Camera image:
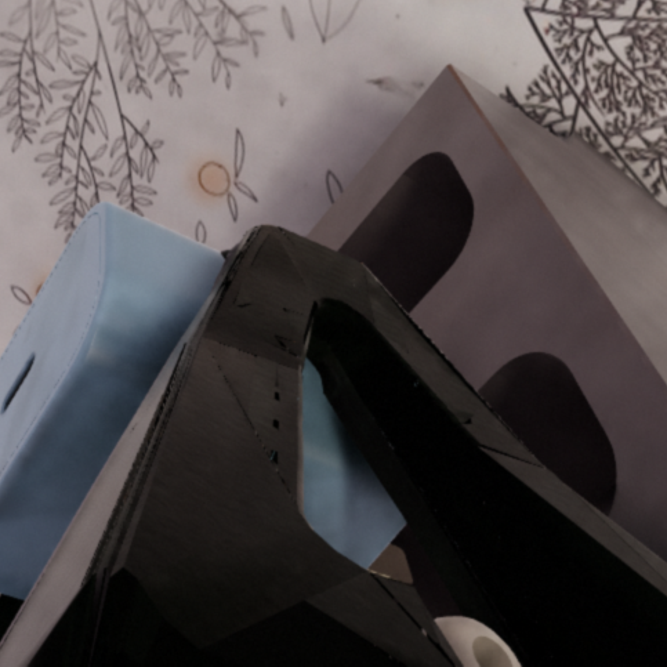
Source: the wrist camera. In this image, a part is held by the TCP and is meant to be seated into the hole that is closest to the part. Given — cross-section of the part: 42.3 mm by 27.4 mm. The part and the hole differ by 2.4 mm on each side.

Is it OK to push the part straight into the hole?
Not yet. Tilt the part's back end 4° toward the top of the picture, pivoting on its leading end. Shift the part 3 mm toward the top of the picture. Then slide it straight in.

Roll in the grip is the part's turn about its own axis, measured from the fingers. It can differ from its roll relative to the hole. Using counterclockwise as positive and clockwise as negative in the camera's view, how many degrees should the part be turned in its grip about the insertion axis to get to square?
-5°

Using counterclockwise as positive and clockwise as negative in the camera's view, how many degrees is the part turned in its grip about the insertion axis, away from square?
+5°
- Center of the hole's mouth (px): (461, 524)
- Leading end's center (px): (434, 538)
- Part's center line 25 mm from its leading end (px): (269, 476)
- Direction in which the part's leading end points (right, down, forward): [0.85, 0.40, 0.35]
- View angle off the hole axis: 51°
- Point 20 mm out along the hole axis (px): (340, 467)
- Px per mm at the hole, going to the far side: 5.0
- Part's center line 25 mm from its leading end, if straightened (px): (277, 466)
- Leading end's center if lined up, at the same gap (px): (443, 515)
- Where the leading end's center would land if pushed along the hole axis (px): (452, 546)
